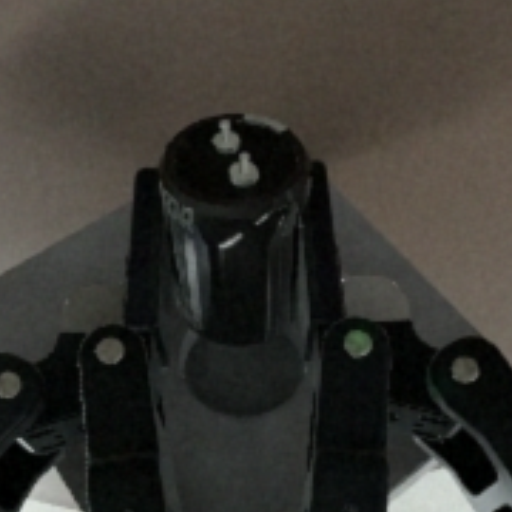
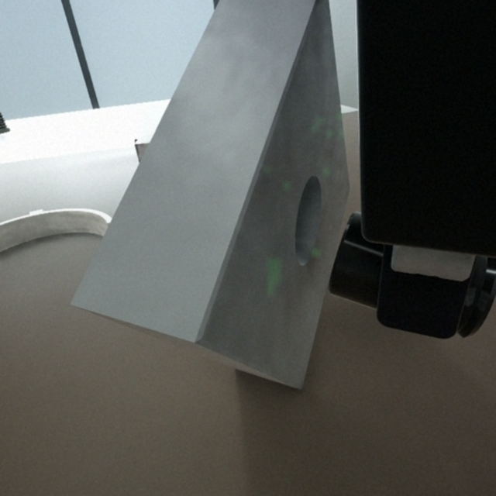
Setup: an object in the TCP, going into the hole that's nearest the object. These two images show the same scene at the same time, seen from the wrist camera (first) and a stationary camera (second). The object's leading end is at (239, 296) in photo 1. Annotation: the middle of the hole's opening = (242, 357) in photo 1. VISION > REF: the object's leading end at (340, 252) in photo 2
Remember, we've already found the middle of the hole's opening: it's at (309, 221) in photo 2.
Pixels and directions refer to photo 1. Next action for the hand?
Swing the object's tail end 9.1° nearer to the camera, pivoting on its leading end. Move the object 11.0 mm nearer to the camera. Then guide it straight in.

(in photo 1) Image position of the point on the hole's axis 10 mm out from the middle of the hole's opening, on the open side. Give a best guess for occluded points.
(241, 340)

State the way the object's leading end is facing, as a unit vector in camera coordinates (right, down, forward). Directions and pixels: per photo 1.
[0.00, 0.72, 0.70]

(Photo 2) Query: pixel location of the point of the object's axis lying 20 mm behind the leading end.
(400, 269)

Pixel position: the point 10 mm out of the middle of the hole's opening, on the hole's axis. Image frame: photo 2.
(338, 224)

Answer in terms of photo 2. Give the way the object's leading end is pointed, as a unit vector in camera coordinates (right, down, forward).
[-0.90, -0.29, 0.32]

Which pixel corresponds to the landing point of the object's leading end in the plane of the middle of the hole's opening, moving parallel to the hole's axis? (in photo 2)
(309, 247)

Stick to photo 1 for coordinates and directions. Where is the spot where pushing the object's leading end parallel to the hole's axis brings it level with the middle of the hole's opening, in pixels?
(240, 317)

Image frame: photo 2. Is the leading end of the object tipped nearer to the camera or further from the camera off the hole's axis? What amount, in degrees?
4.3° nearer

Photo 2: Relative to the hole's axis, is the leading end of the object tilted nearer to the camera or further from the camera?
Nearer
